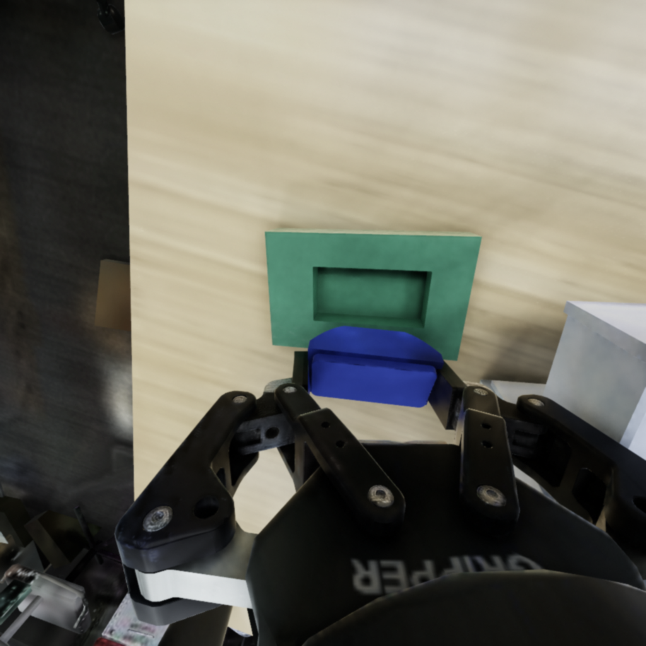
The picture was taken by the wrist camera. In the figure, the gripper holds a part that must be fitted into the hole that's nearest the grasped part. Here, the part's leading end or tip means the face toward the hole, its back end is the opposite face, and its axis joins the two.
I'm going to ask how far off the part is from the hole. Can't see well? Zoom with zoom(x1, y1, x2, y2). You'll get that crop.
zoom(290, 210, 500, 420)
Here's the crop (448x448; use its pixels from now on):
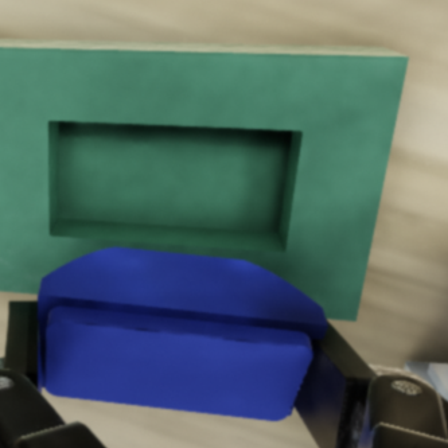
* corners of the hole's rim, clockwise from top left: [48, 120], [303, 130], [285, 252], [49, 235]
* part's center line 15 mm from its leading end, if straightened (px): [167, 330]
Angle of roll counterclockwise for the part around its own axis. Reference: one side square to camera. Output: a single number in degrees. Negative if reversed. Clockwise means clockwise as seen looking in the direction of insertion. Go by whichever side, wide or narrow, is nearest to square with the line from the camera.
-9
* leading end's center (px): [169, 301]
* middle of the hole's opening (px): [167, 186]
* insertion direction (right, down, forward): [0.17, -0.38, 0.91]
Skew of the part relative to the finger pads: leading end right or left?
right
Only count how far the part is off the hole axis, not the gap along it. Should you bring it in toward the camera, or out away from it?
In toward the camera
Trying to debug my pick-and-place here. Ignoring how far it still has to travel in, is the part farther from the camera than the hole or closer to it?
Farther
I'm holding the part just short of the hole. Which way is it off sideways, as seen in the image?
Right.
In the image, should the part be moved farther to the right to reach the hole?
No
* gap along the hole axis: 15 mm
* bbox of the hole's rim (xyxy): [48, 120, 303, 252]
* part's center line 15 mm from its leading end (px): [170, 343]
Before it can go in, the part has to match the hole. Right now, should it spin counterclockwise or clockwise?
counterclockwise
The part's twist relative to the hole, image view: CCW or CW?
CW
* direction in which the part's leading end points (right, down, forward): [0.10, -0.62, 0.78]
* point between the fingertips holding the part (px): [160, 328]
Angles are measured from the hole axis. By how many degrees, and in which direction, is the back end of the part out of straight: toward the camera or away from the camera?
16°, away from the camera
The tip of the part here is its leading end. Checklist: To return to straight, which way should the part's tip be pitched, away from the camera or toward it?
The tip should be pitched 16° away from the camera.
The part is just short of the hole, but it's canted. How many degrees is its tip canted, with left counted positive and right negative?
+4°
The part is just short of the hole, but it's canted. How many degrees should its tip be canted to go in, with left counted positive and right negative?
-4°
